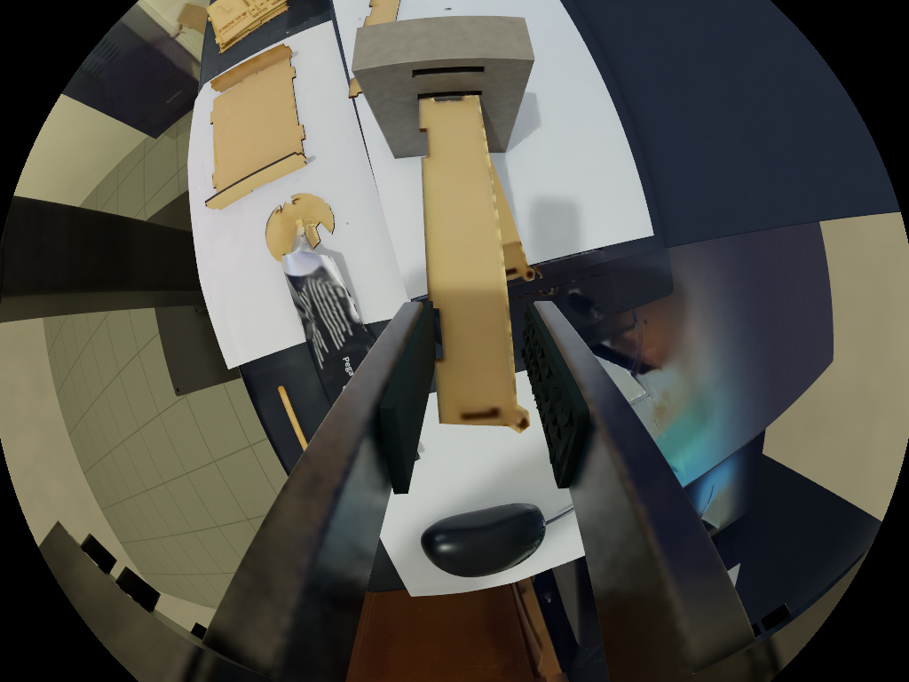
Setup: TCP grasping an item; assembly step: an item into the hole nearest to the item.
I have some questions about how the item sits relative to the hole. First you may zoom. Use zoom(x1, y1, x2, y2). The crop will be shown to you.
zoom(310, 50, 540, 280)
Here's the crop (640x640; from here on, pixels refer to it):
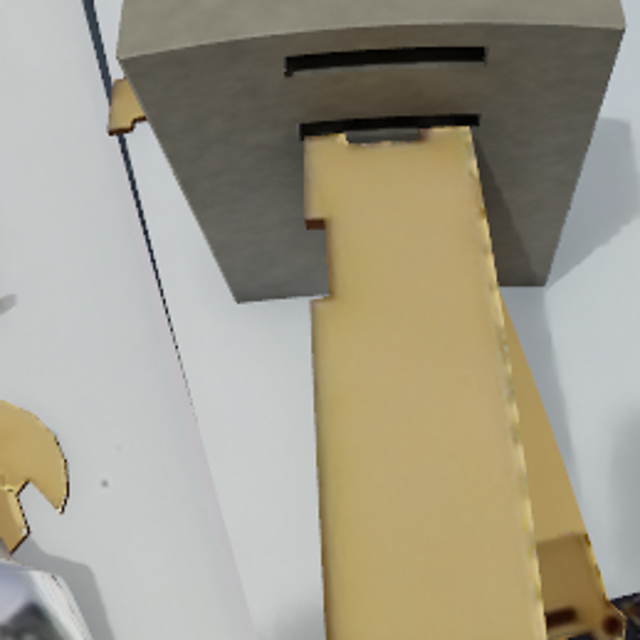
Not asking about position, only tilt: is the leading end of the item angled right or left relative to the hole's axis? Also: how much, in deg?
1.2° left
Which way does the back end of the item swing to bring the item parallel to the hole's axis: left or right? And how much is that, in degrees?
1.2° left
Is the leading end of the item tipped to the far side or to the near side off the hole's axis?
Far side
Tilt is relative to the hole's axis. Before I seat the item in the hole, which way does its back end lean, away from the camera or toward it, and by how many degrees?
Toward the camera, by 12.2 degrees.
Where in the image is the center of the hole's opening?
(389, 125)
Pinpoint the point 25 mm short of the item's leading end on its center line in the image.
(397, 247)
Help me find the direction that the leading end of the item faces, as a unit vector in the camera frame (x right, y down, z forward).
[-0.07, -0.99, 0.09]
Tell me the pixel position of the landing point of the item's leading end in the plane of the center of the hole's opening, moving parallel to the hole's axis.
(387, 127)
